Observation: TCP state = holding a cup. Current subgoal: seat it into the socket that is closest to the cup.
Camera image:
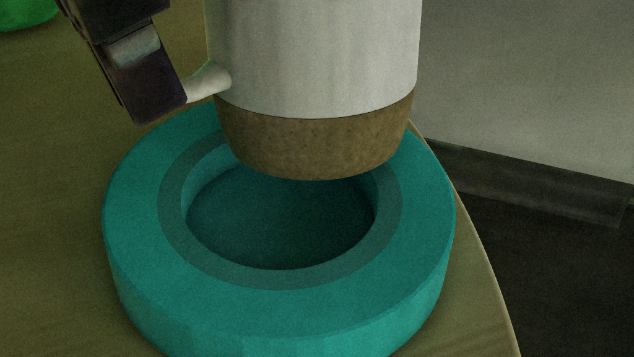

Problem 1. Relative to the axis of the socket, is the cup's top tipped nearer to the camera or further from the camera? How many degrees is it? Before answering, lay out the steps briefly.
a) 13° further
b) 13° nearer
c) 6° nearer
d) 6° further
Bottom at (314, 140)
50 mm back along its center line: (312, 31)
If it were straight, that would be at (316, 44)
The difference has a component of 15.6 px further from the camera
At about 1.35 px/mm, that's 15.6 / 1.35 = 11.6 mm
Its top leans asin(11.6 / 50) = 13° that way, so its bottom points nearer to the camera
Final answer: a
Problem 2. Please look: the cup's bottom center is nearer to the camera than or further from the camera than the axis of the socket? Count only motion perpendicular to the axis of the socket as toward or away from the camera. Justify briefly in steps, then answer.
Bottom at (314, 140), socket at (280, 193)
Gap along the axis ≈ 9.8 mm
Pushed straight in, it lands at (313, 157)
Its miss has a component of 36.7 px further from the camera
Scale that way ≈ 1.55 px/mm
Offset = 36.7 / 1.55 = 23.7 mm
Final answer: Further
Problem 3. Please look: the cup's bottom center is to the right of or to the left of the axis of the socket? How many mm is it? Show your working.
Bottom at (314, 140), socket at (280, 193)
Gap along the axis ≈ 9.8 mm
Pushed straight in, it lands at (313, 157)
Its miss has a component of 32.7 px to the right
Scale that way ≈ 2.28 px/mm
Offset = 32.7 / 2.28 = 14.3 mm
Final answer: Right, 14.3 mm
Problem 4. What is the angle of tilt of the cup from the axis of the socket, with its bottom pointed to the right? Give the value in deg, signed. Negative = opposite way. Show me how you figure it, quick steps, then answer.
Bottom at (314, 140)
50 mm back along its center line: (312, 31)
If it were straight, that would be at (316, 44)
The difference has a component of 3.7 px to the left
At about 2.48 px/mm, that's 3.7 / 2.48 = 1.5 mm
Its top leans asin(1.5 / 50) = 2° that way, so its bottom points to the right
Final answer: +2
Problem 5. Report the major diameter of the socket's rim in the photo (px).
198 px
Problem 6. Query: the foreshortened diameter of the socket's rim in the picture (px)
138 px
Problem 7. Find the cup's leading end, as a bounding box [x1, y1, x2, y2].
[229, 106, 398, 182]
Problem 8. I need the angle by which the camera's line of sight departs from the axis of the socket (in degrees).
46°
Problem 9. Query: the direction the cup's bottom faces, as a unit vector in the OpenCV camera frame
[0.01, 0.87, 0.49]
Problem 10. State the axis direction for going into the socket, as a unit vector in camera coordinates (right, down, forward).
[-0.03, 0.73, 0.68]
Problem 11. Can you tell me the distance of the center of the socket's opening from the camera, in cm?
31.6 cm
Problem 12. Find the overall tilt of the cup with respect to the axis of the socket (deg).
14°
